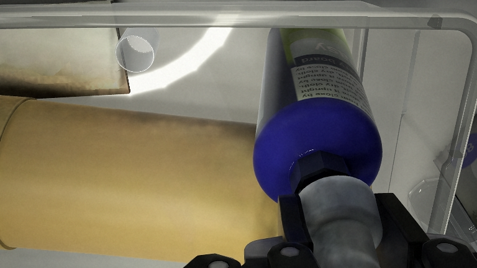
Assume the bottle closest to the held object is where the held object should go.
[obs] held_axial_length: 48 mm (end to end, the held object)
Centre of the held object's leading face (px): [334, 205]
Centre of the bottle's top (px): [324, 194]
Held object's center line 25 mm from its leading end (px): [348, 263]
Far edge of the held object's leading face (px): [341, 233]
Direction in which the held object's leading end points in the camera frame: [-0.02, -0.57, 0.82]
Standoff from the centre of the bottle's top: 7.3 mm
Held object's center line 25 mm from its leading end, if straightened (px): [348, 257]
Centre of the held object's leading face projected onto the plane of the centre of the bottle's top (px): [330, 193]
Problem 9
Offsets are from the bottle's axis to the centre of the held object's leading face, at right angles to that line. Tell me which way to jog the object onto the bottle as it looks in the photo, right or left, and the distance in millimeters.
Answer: Left, 2.1 millimeters
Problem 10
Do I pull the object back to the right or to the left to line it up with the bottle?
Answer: left
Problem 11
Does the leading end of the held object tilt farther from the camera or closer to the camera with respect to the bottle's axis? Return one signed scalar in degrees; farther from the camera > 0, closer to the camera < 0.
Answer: -5.9
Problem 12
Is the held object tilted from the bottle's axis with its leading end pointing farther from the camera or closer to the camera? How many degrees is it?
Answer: Closer, 5.9 degrees
